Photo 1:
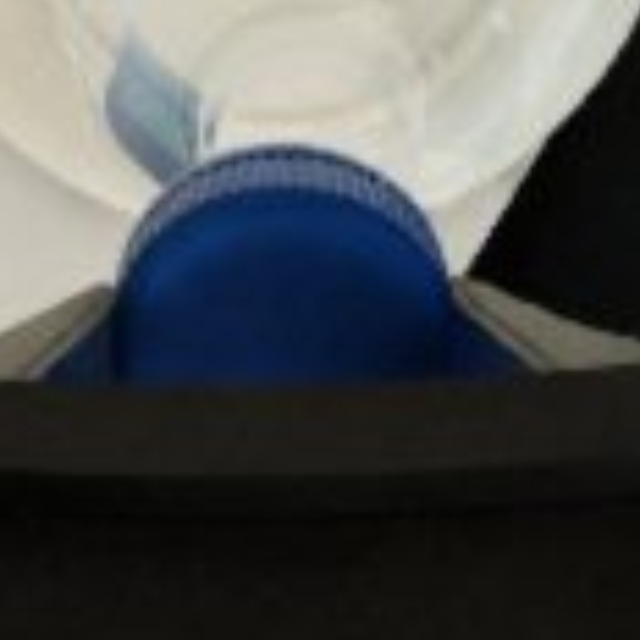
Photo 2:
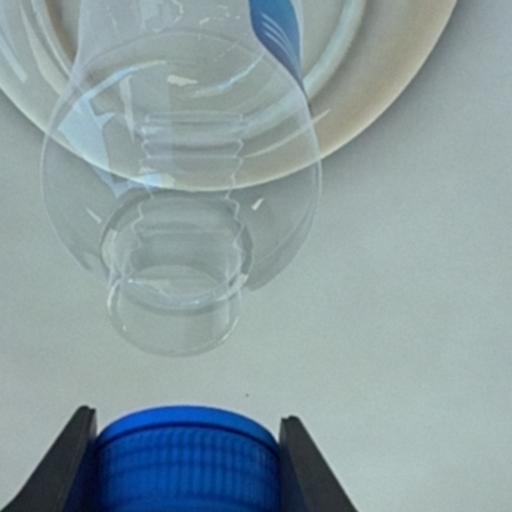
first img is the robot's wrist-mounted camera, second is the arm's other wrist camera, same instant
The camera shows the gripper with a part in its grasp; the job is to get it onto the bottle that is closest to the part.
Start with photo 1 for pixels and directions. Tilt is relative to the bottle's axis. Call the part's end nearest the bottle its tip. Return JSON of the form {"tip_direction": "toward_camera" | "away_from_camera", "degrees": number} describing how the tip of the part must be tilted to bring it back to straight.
{"tip_direction": "toward_camera", "degrees": 8}

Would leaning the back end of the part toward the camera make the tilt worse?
Yes

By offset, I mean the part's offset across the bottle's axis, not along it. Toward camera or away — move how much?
1 mm away from the camera.

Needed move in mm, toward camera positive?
-1 mm

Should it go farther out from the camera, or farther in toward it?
Farther out from the camera, 1 mm.

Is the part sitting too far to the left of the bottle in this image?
Yes

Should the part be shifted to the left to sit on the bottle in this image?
No
